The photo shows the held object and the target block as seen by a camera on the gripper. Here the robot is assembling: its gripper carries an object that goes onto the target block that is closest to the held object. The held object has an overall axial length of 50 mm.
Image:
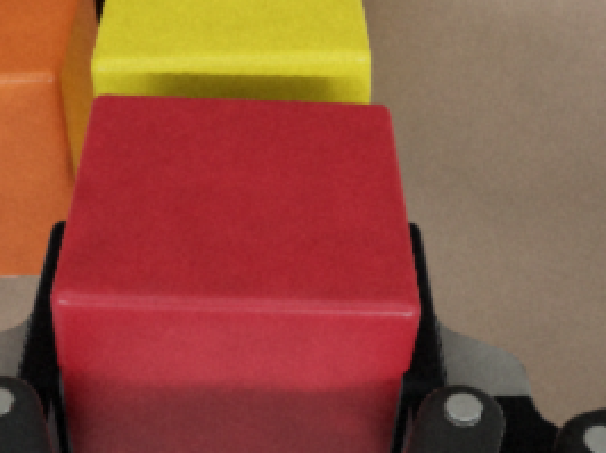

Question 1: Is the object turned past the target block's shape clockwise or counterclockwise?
clockwise

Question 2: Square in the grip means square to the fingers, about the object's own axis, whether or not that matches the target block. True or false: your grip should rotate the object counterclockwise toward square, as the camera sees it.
True

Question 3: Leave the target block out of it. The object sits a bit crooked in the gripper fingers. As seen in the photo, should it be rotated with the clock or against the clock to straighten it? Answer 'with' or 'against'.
against
